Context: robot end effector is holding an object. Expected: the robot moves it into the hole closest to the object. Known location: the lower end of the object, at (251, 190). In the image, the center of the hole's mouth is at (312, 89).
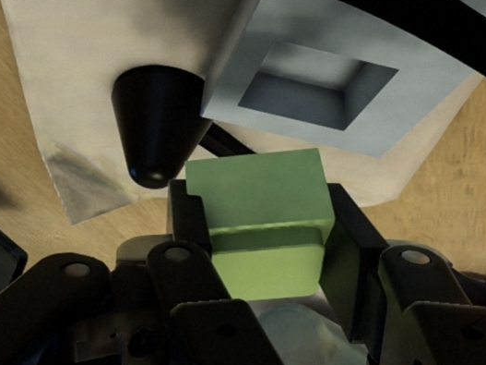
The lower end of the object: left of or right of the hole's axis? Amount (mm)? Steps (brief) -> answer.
Leading end at (251, 190), hole at (312, 89)
Gap along the axis ≈ 32.2 mm
Pushed straight in, it lands at (259, 87)
Its miss has a component of 52.7 px left
Scale that way ≈ 3.66 px/mm
Offset = 52.7 / 3.66 = 14.4 mm
=> Left, 14.4 mm

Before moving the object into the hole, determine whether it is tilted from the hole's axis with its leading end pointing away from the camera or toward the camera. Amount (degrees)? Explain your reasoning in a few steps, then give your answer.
If it were straight, the object would be seen about 64° from end-on
It's seen about 58° from end-on
Its tail end leans 64 - 58 = 6° toward the camera, so its leading end points away from the camera
=> Away, 6°

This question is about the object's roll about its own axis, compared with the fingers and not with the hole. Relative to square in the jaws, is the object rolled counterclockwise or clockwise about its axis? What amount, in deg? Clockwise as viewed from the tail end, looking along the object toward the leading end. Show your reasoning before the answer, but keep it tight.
Across its leading end, its midline runs from (189, 195) to (314, 184)
Square in the fingers, that would run from (189, 190) to (312, 189)
So it's rolled about 9° counterclockwise
=> Counterclockwise, 9°

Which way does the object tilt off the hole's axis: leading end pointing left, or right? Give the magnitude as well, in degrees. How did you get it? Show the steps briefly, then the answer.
Leading end at (251, 190)
20 mm back along its center line: (262, 261)
If it were straight, that would be at (245, 264)
The difference has a component of 17.2 px right
At about 4.25 px/mm, that's 17.2 / 4.25 = 4.0 mm
Its tail end leans asin(4.0 / 20) = 12° that way, so its leading end points left
=> Left, 12°

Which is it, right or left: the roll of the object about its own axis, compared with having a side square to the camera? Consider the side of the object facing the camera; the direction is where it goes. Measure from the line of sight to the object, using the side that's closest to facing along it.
Right

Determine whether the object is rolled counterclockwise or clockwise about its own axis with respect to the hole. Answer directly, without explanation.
Counterclockwise

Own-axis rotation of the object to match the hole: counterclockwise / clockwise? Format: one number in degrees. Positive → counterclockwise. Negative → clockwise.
-18

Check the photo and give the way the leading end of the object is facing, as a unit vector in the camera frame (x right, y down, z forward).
[-0.02, -0.77, 0.64]
